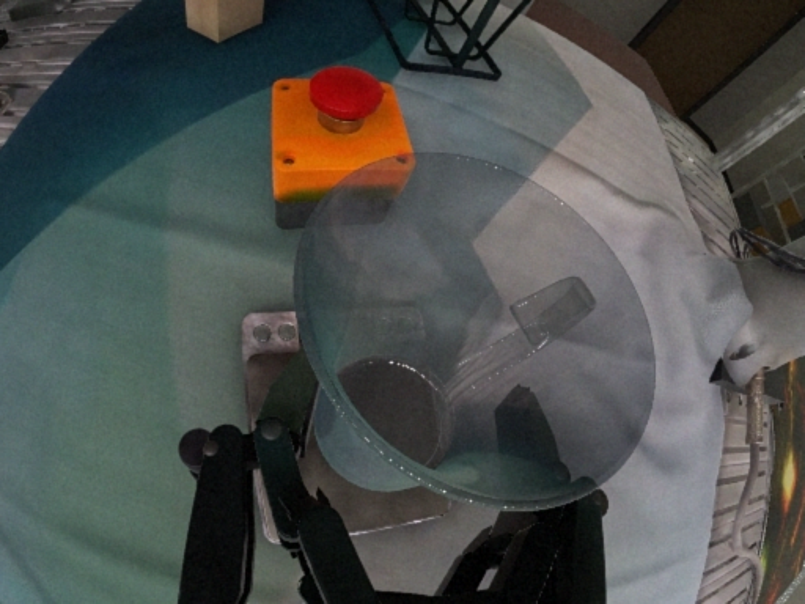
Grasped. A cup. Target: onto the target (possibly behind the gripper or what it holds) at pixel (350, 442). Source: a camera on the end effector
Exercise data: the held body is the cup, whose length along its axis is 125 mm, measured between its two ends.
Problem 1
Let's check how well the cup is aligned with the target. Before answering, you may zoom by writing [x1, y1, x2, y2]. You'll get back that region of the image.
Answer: [110, 170, 540, 600]
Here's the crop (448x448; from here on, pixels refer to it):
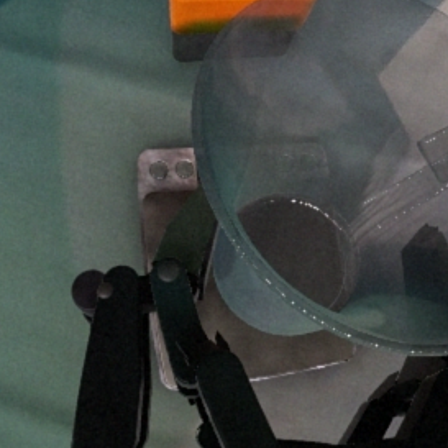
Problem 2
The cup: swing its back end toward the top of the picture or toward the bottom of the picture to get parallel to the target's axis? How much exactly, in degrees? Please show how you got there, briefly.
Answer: Leading end at (286, 263)
50 mm back along its center line: (316, 233)
If it were straight, that would be at (319, 263)
The difference has a component of 30.0 px toward the top of the picture
At about 2.72 px/mm, that's 30.0 / 2.72 = 11.0 mm
Its back end leans asin(11.0 / 50) = 13° that way, so its leading end points toward the bottom of the picture
=> Down, 13 deg
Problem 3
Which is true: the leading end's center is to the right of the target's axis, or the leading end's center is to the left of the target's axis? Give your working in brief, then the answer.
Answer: Leading end at (286, 263), target at (250, 284)
Gap along the axis ≈ 10.0 mm
Pushed straight on, it lands at (281, 263)
Its miss has a component of 30.6 px to the right
Scale that way ≈ 1.95 px/mm
Offset = 30.6 / 1.95 = 15.7 mm
=> Right
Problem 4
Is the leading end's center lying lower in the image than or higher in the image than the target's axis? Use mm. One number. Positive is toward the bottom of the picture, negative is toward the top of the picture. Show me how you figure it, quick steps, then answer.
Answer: Leading end at (286, 263), target at (250, 284)
Gap along the axis ≈ 10.0 mm
Pushed straight on, it lands at (281, 263)
Its miss has a component of 21.3 px toward the top of the picture
Scale that way ≈ 1.95 px/mm
Offset = 21.3 / 1.95 = 10.9 mm
=> -10.9
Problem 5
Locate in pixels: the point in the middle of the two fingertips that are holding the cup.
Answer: (323, 197)
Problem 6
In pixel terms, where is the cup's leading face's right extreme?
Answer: (353, 262)
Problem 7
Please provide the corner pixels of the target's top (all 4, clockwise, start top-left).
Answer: (140, 191), (329, 178), (356, 358), (165, 391)
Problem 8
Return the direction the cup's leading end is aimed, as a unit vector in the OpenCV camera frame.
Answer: [-0.26, 0.51, 0.82]
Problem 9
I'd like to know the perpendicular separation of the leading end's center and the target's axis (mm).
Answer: 19.1 mm
